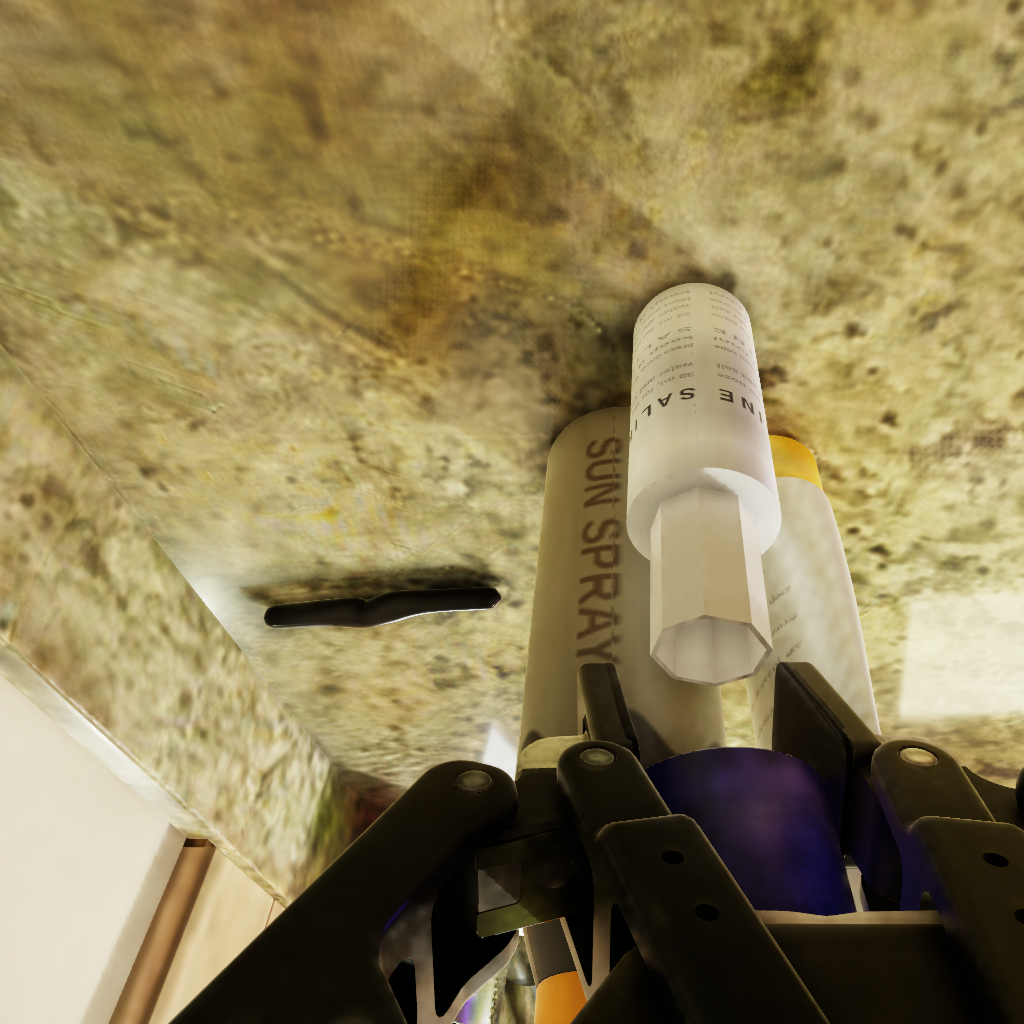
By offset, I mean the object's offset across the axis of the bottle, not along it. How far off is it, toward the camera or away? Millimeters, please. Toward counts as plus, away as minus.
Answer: -3.8 mm
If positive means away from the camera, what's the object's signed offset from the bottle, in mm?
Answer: +3.8 mm
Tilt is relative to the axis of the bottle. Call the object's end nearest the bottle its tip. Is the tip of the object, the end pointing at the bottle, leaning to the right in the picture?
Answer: No
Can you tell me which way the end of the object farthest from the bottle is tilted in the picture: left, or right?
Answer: Right
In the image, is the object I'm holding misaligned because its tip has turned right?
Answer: No
